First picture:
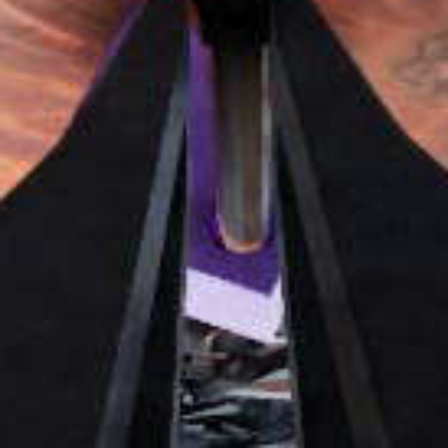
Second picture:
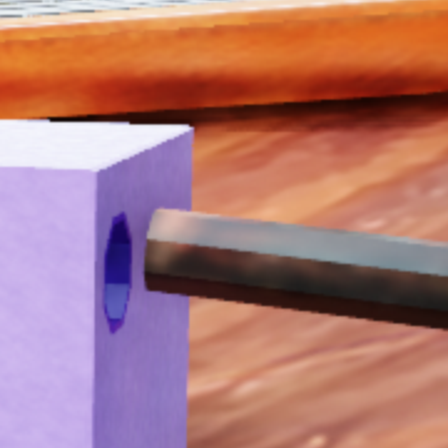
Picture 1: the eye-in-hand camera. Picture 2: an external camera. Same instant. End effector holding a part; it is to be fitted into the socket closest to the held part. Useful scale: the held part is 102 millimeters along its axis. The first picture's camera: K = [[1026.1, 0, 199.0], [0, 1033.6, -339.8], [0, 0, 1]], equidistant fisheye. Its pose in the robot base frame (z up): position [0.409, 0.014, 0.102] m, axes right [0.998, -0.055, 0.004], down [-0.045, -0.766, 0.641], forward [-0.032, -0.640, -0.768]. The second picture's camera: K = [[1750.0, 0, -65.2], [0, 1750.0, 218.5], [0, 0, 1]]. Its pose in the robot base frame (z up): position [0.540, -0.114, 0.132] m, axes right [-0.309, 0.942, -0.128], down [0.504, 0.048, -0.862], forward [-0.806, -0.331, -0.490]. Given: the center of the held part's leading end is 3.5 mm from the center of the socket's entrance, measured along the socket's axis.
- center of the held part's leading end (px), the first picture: [244, 232]
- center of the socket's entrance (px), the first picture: [242, 223]
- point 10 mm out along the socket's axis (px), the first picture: [241, 203]
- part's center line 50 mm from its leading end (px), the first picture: [238, 74]
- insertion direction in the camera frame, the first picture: [0.05, 0.77, 0.64]
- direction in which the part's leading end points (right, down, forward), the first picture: [0.05, 0.81, 0.58]
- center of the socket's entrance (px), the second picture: [118, 272]
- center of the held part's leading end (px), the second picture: [152, 249]
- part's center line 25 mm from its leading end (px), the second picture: [435, 284]
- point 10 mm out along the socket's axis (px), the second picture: [225, 279]
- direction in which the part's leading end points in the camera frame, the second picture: [-0.95, -0.12, 0.30]
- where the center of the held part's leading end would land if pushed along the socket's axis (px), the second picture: [115, 247]
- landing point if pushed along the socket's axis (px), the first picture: [244, 239]
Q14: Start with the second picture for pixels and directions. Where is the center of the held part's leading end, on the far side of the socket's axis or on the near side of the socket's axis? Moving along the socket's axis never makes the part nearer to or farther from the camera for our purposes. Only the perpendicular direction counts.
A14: near side
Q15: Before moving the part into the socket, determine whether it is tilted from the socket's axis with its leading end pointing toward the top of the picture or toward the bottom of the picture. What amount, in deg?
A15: up, 4°
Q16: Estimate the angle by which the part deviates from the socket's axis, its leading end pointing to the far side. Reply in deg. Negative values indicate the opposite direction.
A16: -2
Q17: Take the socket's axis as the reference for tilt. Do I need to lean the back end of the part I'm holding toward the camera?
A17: Yes.
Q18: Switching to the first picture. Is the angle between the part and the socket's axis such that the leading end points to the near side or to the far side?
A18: near side
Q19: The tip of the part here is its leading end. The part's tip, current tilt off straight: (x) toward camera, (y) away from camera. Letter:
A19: x
